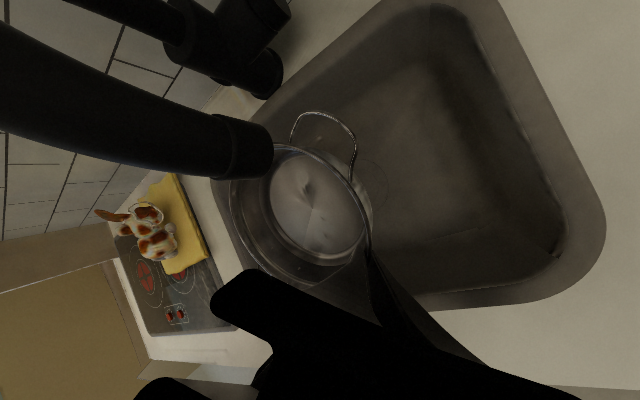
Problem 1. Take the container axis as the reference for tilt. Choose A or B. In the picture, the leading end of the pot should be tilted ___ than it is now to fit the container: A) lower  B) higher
A
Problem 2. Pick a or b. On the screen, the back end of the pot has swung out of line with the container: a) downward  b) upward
a
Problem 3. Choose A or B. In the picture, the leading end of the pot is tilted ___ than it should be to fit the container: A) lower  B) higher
B
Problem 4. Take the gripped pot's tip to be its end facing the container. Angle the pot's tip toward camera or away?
away
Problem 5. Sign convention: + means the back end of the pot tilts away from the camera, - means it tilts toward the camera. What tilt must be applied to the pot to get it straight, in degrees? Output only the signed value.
-5
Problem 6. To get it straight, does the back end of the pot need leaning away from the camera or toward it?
Toward the camera
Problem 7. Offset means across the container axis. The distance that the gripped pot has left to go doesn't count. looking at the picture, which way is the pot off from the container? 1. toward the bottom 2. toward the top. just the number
1
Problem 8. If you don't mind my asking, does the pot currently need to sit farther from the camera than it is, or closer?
closer
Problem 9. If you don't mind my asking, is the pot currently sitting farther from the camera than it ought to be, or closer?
farther
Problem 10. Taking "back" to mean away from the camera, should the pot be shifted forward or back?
forward
